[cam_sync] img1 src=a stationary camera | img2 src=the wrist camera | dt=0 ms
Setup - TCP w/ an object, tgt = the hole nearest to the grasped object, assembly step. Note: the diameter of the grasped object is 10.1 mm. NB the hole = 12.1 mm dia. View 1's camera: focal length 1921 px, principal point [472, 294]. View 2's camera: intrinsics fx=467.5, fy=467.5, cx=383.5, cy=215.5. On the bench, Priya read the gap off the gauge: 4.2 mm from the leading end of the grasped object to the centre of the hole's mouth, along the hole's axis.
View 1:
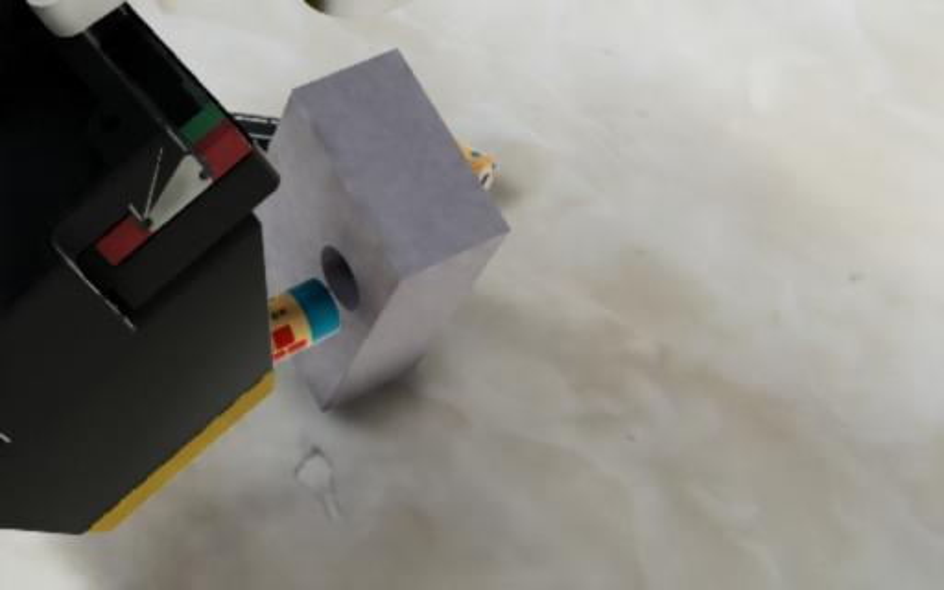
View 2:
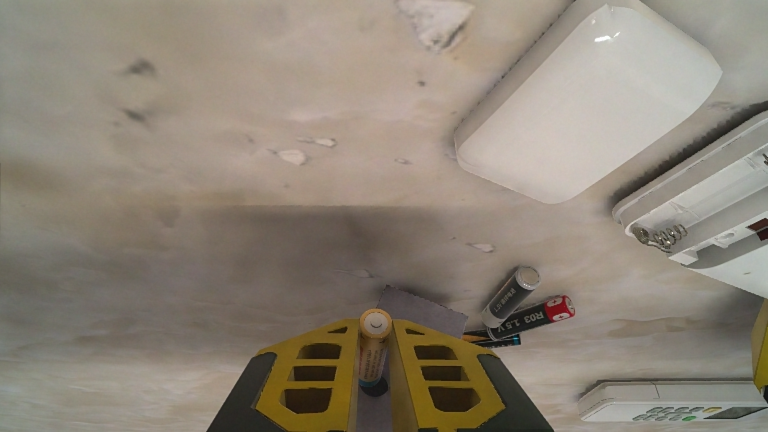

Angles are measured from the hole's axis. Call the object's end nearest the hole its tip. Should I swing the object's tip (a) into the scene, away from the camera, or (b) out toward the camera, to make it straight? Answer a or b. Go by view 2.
a
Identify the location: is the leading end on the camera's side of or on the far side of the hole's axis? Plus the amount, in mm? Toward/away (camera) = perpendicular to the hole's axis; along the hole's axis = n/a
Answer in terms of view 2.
0 mm
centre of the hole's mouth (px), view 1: [339, 278]
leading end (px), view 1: [328, 303]
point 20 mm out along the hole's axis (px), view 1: [237, 324]
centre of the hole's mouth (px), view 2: [374, 380]
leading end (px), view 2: [367, 374]
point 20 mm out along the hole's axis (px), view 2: [378, 363]
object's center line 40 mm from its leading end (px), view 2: [375, 326]
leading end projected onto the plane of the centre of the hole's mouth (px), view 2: [366, 377]
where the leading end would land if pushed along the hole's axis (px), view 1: [349, 293]
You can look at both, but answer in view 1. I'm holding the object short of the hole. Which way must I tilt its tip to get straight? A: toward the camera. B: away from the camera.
B
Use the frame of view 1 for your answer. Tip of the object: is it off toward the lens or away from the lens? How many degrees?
Toward the lens, 3°
